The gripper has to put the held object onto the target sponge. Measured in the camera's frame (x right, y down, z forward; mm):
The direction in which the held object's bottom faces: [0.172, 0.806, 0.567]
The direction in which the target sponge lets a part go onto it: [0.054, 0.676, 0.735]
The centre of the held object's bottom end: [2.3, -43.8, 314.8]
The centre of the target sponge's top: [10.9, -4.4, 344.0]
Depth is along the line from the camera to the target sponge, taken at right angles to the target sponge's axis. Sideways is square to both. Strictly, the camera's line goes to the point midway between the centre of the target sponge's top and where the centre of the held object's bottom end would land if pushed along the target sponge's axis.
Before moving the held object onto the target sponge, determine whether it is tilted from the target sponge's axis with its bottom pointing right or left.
right

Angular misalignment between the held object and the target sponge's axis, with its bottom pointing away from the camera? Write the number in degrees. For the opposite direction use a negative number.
-12

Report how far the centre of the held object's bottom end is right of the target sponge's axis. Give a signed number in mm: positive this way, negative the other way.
-5.7

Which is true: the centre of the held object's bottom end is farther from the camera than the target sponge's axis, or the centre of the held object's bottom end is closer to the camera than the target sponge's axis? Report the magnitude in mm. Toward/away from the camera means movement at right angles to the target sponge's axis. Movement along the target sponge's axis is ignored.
farther, 9.4 mm
